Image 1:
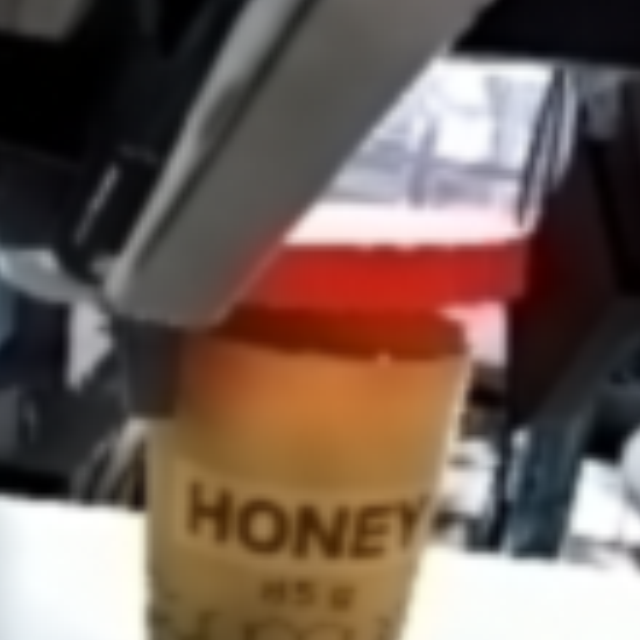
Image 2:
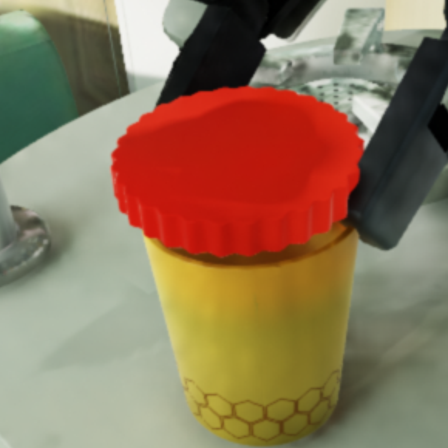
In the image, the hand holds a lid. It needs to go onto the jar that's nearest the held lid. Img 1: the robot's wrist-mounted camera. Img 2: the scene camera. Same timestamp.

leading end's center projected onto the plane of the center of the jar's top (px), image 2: (237, 198)
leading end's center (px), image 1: (339, 278)
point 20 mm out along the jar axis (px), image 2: (241, 114)
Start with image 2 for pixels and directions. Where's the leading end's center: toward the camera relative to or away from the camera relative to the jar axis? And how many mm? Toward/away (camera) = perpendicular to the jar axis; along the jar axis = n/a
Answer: 2.6 mm away
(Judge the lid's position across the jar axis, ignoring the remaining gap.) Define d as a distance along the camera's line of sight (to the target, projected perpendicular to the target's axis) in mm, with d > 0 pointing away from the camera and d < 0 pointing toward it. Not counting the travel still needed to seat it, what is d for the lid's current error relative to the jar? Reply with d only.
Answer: 2.6
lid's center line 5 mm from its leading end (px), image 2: (234, 157)
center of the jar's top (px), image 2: (248, 204)
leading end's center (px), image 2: (235, 177)
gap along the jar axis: 4.9 mm
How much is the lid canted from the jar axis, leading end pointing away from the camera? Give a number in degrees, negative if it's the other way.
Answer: 6
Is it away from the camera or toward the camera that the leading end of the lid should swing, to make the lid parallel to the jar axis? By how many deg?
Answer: 6° toward
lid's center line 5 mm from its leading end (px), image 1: (340, 241)
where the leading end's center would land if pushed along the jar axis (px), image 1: (335, 314)
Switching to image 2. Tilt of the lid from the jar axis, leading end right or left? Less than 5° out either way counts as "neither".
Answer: neither
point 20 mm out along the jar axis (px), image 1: (326, 164)
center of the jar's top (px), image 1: (310, 311)
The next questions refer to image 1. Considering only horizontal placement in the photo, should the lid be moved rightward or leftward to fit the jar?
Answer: It should be moved leftward.
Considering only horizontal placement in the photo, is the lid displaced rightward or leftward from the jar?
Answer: It's displaced rightward.
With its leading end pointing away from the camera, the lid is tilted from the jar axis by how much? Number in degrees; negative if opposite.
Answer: -3
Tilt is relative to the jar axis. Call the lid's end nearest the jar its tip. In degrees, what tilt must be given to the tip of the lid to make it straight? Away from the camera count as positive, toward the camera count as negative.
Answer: +3°
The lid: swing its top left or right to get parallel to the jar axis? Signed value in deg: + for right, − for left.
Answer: 6
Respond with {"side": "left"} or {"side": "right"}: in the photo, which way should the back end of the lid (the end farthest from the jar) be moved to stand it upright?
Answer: {"side": "right"}
